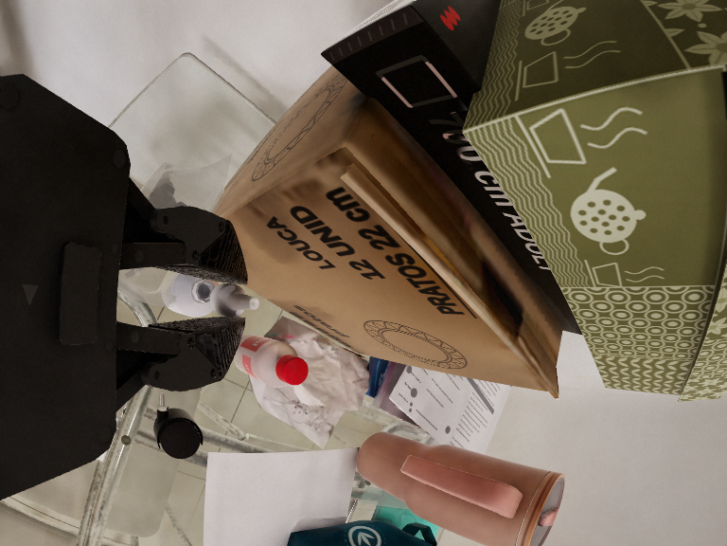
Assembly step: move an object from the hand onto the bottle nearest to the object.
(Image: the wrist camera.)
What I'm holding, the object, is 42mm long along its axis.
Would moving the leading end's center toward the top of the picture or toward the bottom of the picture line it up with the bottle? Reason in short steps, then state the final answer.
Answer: Leading end at (224, 299), bottle at (205, 291)
Gap along the axis ≈ 25.4 mm
Pushed straight on, it lands at (213, 299)
Its miss has a component of 7.8 px toward the bottom of the picture
Scale that way ≈ 1.51 px/mm
Offset = 7.8 / 1.51 = 5.2 mm
So: Up
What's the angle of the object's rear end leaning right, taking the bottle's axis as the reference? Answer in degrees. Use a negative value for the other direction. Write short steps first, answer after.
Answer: Leading end at (224, 299)
30 mm back along its center line: (244, 302)
If it were straight, that would be at (240, 300)
The difference has a component of 4.4 px right
At about 1.77 px/mm, that's 4.4 / 1.77 = 2.5 mm
Its rear end leans asin(2.5 / 30) = 5° that way, so its leading end points left
So: 5
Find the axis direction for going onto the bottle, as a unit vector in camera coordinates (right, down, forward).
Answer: [-0.65, 0.06, 0.76]
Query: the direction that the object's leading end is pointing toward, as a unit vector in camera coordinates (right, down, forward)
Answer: [-0.71, 0.02, 0.71]
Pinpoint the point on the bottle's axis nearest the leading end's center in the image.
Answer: (215, 290)
